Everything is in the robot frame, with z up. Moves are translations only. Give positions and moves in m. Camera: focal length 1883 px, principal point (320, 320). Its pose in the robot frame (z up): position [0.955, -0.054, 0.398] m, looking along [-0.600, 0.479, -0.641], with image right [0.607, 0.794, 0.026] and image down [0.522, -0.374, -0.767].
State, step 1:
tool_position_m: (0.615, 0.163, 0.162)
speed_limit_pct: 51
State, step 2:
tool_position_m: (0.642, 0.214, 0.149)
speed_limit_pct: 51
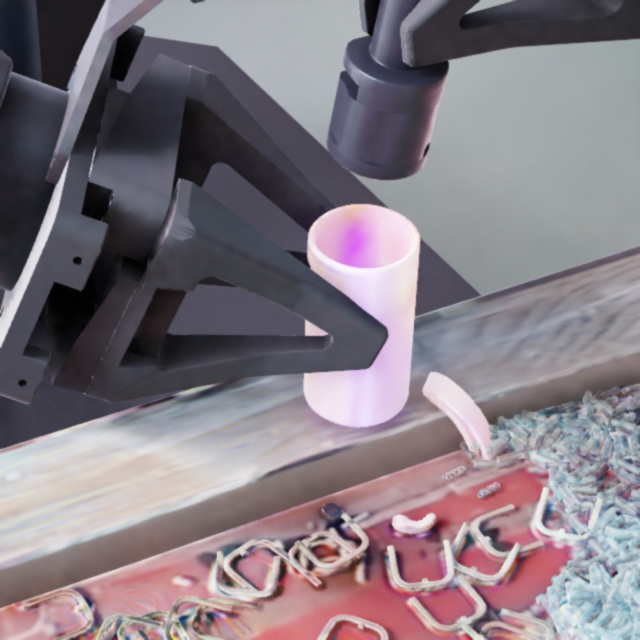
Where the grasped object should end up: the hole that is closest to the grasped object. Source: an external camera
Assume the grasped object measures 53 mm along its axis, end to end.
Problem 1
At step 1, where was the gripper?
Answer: (0.615, 0.163, 0.162)
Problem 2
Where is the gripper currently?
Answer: (0.642, 0.214, 0.149)
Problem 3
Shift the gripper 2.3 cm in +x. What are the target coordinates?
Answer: (0.665, 0.214, 0.149)
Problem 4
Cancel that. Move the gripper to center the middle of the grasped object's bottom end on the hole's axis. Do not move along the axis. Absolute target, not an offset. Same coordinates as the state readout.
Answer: (0.642, 0.212, 0.149)
